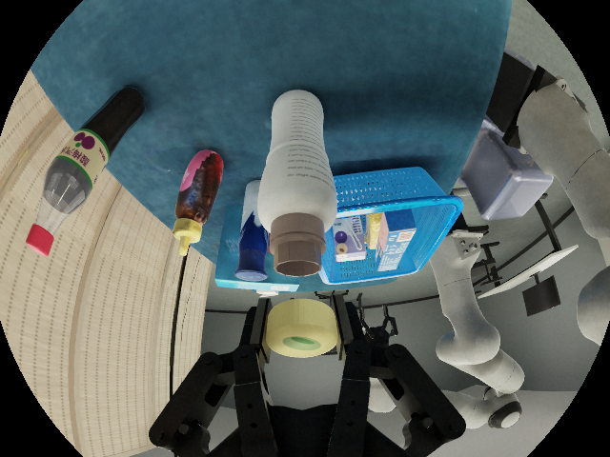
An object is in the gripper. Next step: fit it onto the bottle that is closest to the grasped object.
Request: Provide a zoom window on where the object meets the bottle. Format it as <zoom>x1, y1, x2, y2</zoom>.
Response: <zoom>240, 220, 410, 390</zoom>
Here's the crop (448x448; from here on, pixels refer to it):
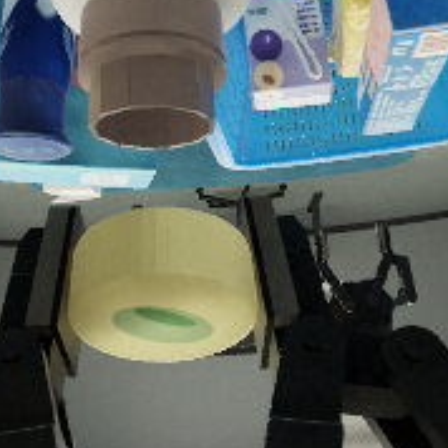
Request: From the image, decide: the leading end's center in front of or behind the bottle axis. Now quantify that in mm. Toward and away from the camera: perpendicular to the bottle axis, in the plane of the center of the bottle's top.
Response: In front, 12 mm
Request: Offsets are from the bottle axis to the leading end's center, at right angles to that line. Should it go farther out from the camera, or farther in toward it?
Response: Farther out from the camera, 12 mm.
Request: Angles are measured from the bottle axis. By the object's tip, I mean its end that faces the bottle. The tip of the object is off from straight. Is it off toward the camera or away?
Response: away
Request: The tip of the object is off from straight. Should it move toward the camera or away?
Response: toward
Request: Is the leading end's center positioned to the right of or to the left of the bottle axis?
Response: Right
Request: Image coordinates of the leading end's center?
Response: (161, 258)
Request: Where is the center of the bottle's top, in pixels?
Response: (152, 129)
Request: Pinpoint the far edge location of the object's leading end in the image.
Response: (162, 301)
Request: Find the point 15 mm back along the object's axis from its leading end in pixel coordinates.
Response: (163, 314)
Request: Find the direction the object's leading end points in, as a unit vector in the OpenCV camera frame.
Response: [-0.03, -0.53, 0.85]
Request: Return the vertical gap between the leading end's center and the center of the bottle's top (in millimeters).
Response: 37 mm
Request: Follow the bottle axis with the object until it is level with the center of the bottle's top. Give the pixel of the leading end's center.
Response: (159, 113)
